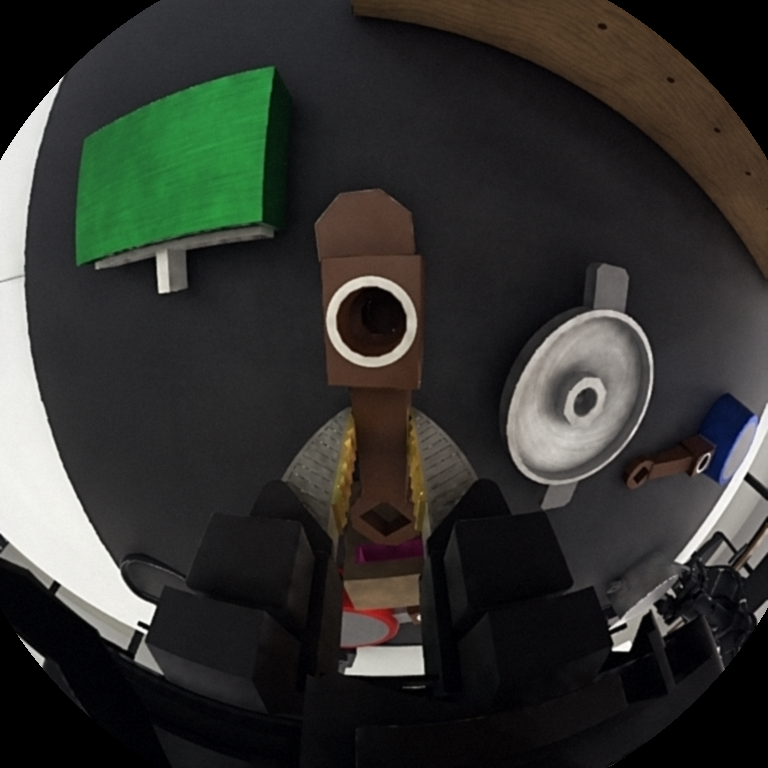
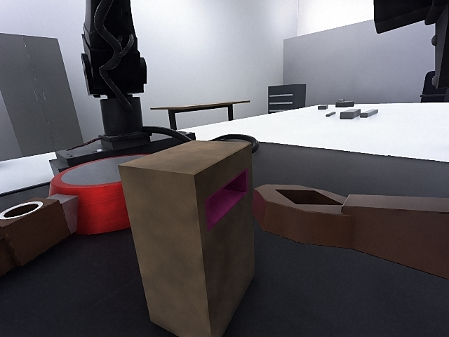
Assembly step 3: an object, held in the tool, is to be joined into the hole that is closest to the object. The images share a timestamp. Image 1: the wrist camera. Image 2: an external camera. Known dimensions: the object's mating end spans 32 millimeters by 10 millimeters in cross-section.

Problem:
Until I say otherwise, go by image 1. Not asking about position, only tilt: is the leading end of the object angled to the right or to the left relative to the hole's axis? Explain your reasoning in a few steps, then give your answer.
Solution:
Leading end at [387, 537]
50 mm back along its center line: [386, 454]
If it were straight, that would be at [371, 458]
The difference has a component of 15.4 px to the right
At about 2.51 px/mm, that's 15.4 / 2.51 = 6.1 mm
Its back end leans asin(6.1 / 50) = 7° that way, so its leading end points to the left
Answer: Left
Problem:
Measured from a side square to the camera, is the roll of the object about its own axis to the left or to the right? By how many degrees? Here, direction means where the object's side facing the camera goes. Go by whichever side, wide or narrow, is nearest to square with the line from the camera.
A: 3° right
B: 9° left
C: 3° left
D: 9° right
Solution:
B
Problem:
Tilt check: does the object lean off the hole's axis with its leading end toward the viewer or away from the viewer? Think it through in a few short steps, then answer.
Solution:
Leading end at [387, 537]
50 mm back along its center line: [386, 454]
If it were straight, that would be at [371, 458]
The difference has a component of 2.0 px away from the viewer
At about 1.44 px/mm, that's 2.0 / 1.44 = 1.4 mm
Its back end leans asin(1.4 / 50) = 2° that way, so its leading end points toward the viewer
Answer: Toward
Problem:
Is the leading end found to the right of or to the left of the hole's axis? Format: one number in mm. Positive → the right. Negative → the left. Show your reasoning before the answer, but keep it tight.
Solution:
Leading end at [387, 537], hole at [391, 550]
Gap along the axis ≈ 11.9 mm
Pushed straight in, it lands at [389, 551]
Its miss has a component of 1.5 px to the left
Scale that way ≈ 1.94 px/mm
Offset = 1.5 / 1.94 = 0.8 mm
Answer: -0.8
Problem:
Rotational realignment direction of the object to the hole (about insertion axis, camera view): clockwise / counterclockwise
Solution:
counterclockwise
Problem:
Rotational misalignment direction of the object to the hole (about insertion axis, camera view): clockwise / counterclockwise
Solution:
clockwise
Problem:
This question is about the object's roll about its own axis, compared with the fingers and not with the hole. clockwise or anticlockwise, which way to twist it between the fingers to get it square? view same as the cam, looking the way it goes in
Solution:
anticlockwise
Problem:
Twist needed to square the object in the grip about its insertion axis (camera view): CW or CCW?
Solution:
CCW
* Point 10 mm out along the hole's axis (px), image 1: [389, 539]
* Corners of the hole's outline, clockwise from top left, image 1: [360, 545], [421, 538], [424, 554], [359, 561]
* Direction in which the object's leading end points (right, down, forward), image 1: [0.01, 0.94, 0.34]
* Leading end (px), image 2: [258, 198]
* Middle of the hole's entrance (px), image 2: [230, 195]
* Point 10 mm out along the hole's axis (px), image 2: [253, 198]
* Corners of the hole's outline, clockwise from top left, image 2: [209, 199], [245, 170], [246, 192], [211, 226]
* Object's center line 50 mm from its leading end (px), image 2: [422, 240]
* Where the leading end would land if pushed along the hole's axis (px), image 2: [231, 193]
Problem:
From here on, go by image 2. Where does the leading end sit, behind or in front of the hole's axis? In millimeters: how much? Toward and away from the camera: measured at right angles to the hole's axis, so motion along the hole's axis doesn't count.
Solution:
Behind, 0.6 mm
